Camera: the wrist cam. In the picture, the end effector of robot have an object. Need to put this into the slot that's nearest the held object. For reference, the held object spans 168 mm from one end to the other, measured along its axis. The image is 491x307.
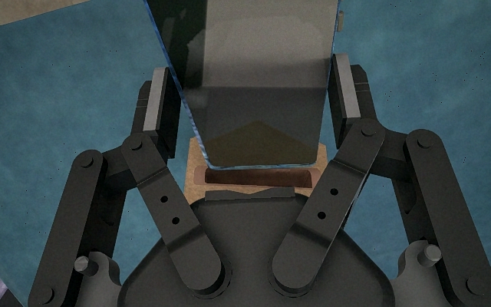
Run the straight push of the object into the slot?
Not yet. Tilt the object's rear end 9 degrees to the right, pivoting on its leading end. Then push it straight in.
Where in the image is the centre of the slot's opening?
(258, 176)
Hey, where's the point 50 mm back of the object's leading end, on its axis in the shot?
(256, 119)
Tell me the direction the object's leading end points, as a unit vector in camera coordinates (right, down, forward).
[0.10, 0.52, 0.85]
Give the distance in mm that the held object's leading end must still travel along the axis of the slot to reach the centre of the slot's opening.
19 mm
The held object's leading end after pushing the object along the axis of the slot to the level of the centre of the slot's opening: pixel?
(258, 177)
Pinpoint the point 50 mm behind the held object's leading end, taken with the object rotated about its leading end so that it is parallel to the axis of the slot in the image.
(270, 118)
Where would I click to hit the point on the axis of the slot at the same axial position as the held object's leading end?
(261, 163)
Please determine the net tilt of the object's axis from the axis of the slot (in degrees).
9 degrees
